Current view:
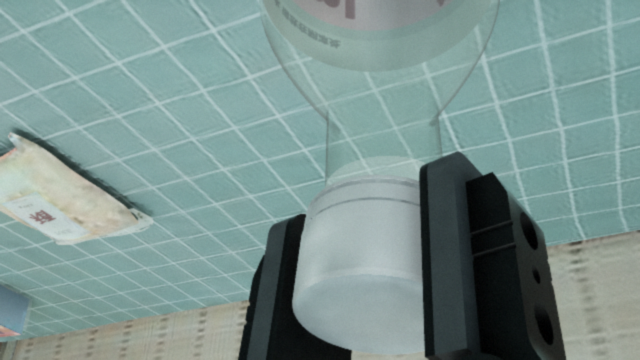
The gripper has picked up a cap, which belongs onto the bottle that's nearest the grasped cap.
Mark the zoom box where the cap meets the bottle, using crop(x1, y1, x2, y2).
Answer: crop(210, 20, 550, 360)
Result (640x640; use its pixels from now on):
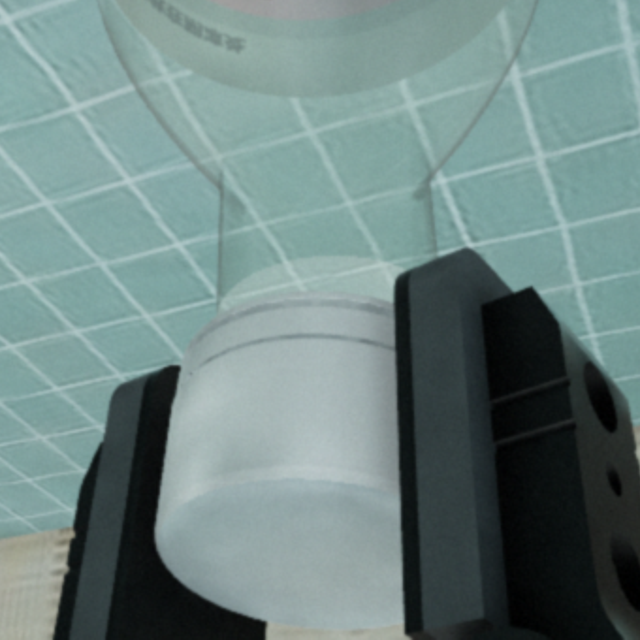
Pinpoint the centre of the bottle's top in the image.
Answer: (329, 321)
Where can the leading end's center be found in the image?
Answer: (325, 383)
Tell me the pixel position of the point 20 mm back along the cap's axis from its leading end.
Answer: (315, 556)
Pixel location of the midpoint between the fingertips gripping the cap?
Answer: (327, 410)
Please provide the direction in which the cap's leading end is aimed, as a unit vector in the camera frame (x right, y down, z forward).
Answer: [0.12, -0.77, 0.63]
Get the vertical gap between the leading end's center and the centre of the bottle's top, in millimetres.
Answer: 11.4 mm
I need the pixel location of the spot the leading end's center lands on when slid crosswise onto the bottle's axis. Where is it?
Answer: (332, 409)
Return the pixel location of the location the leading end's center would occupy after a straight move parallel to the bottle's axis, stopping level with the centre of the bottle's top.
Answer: (322, 294)
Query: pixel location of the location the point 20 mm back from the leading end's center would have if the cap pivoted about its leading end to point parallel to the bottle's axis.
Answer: (331, 566)
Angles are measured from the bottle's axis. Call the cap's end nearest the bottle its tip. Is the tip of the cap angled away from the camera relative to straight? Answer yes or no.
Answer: yes
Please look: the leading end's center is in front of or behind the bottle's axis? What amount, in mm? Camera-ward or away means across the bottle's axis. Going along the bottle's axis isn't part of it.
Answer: In front, 5.7 mm
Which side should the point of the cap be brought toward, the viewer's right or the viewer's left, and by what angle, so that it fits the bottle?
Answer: The viewer's left, 4.4°
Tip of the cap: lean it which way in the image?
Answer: Left
